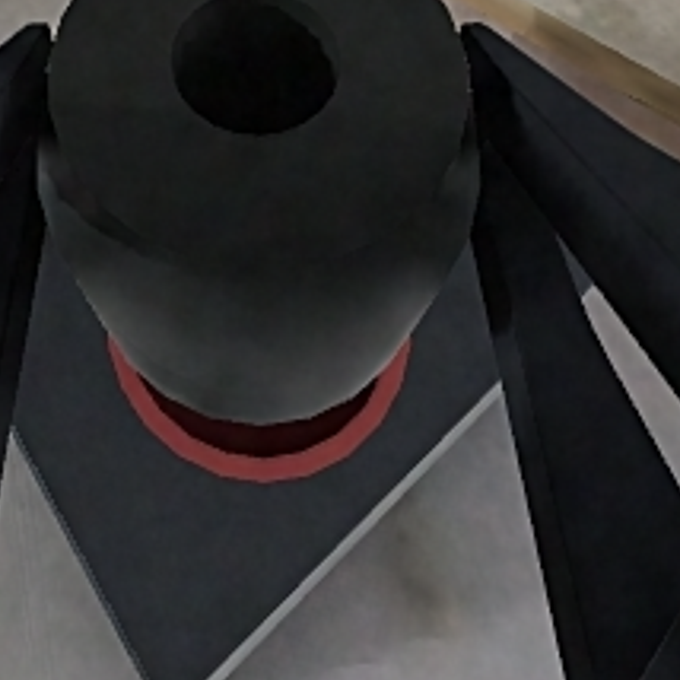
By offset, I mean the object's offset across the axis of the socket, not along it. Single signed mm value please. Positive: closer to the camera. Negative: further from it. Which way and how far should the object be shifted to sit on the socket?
-9
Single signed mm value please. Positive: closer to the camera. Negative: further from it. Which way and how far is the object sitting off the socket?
9
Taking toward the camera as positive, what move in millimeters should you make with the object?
-9 mm
